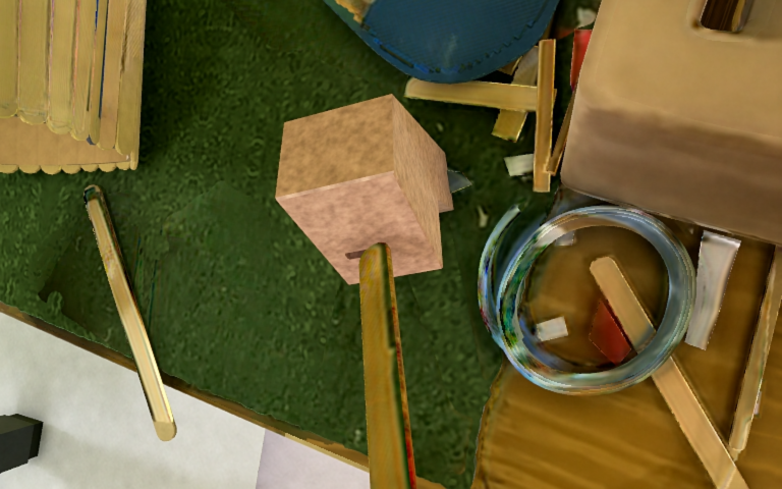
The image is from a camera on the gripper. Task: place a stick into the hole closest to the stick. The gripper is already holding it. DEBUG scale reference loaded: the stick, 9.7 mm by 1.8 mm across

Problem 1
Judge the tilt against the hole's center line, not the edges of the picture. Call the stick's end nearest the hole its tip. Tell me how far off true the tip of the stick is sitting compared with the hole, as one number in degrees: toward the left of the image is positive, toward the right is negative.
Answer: 3°

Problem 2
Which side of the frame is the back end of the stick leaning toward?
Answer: Right

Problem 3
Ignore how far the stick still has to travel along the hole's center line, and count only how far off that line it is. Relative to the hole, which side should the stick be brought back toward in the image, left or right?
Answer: Left

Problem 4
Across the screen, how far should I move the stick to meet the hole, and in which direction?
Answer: 2.1 mm to the left

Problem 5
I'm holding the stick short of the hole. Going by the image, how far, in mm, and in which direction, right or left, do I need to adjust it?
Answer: 2.1 mm, left

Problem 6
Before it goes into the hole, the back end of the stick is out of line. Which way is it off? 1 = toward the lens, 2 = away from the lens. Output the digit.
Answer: 1

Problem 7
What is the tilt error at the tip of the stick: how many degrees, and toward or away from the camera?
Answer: 13° away from the camera

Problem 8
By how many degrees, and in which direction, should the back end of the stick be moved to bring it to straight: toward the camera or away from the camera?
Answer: 13°, away from the camera

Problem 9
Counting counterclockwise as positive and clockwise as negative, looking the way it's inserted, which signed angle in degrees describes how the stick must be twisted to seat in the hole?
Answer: -19°

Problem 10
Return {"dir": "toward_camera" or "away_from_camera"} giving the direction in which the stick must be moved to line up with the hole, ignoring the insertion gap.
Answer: {"dir": "away_from_camera"}

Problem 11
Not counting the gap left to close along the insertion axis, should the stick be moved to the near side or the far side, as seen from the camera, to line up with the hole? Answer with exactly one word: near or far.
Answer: far

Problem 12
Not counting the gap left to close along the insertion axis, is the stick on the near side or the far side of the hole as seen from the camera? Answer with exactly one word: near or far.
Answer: near
